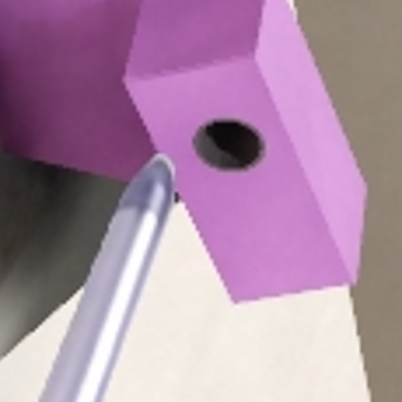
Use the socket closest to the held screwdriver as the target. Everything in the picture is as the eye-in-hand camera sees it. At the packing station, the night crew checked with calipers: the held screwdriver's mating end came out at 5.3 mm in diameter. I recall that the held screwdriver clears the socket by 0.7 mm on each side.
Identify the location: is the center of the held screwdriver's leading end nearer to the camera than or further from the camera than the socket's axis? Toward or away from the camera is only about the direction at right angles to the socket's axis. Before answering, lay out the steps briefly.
Leading end at (163, 162), socket at (229, 145)
Gap along the axis ≈ 1.7 mm
Pushed straight in, it lands at (165, 152)
Its miss has a component of 18.4 px further from the camera
Scale that way ≈ 7.06 px/mm
Offset = 18.4 / 7.06 = 2.6 mm
Answer: Further

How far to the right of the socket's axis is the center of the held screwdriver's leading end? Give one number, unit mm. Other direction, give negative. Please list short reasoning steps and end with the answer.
Leading end at (163, 162), socket at (229, 145)
Gap along the axis ≈ 1.7 mm
Pushed straight in, it lands at (165, 152)
Its miss has a component of 61.4 px to the left
Scale that way ≈ 9.59 px/mm
Offset = 61.4 / 9.59 = 6.4 mm
Answer: -6.4

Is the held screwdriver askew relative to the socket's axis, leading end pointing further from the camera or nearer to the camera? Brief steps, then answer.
If it were straight, the held screwdriver would be seen about 43° from end-on
It's seen about 35° from end-on
Its tail end leans 43 - 35 = 8° nearer to the camera, so its leading end points further from the camera
Answer: Further

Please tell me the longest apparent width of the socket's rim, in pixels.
64 px

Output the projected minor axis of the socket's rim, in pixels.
47 px

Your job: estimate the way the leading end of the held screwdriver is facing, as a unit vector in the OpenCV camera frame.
[0.17, -0.52, 0.83]

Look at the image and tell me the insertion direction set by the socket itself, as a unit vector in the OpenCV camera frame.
[0.11, -0.66, 0.74]

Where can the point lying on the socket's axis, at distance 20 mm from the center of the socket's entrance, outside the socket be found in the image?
(205, 281)

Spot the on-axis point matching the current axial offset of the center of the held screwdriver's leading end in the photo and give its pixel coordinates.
(227, 156)
